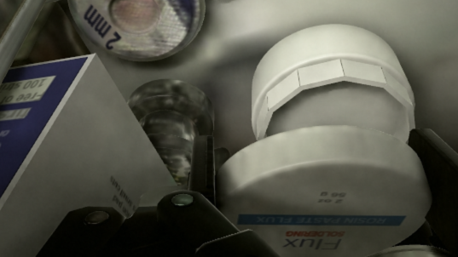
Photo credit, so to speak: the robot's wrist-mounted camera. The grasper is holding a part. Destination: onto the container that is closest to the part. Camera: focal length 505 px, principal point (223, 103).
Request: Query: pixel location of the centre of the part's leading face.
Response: (314, 186)

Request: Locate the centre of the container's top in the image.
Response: (336, 137)

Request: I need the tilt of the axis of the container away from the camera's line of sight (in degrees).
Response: 46

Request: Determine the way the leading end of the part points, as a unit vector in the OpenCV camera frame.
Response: [-0.03, -0.76, 0.65]

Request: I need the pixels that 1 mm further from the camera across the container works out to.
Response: 1.9

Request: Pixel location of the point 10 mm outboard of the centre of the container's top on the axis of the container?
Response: (340, 157)

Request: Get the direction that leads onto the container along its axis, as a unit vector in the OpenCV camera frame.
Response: [0.01, -0.66, 0.75]

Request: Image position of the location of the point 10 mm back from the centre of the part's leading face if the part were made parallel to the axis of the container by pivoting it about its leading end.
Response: (318, 213)

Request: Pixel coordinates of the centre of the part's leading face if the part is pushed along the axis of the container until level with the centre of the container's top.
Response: (303, 117)

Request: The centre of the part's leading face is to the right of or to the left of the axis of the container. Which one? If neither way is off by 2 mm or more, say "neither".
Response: left

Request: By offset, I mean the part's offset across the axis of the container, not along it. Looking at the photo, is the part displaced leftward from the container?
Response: Yes

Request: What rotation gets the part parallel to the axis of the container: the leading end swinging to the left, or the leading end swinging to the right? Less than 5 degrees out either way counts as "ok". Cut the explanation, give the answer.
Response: ok

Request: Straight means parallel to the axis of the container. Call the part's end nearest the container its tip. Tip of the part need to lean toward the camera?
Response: No

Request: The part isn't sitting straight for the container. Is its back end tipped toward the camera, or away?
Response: Away

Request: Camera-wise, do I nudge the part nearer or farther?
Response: farther
